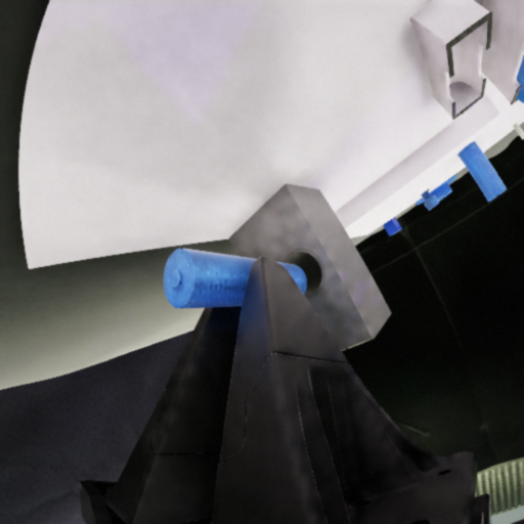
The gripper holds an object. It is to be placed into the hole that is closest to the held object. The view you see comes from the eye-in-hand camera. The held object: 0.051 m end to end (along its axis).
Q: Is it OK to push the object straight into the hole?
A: No. Swing the object's back end 12° toward the bottom of the picture and 5° further from the camera, pivoting on its leading end. Move the object 2 mm toward the top of the picture and 4 mm nearer to the camera. Then slide it straight in.
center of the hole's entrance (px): (302, 273)
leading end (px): (291, 283)
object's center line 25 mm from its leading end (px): (246, 281)
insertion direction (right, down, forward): [0.64, -0.15, 0.76]
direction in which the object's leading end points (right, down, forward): [0.63, 0.09, 0.77]
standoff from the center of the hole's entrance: 3 mm
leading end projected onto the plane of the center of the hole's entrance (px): (296, 281)
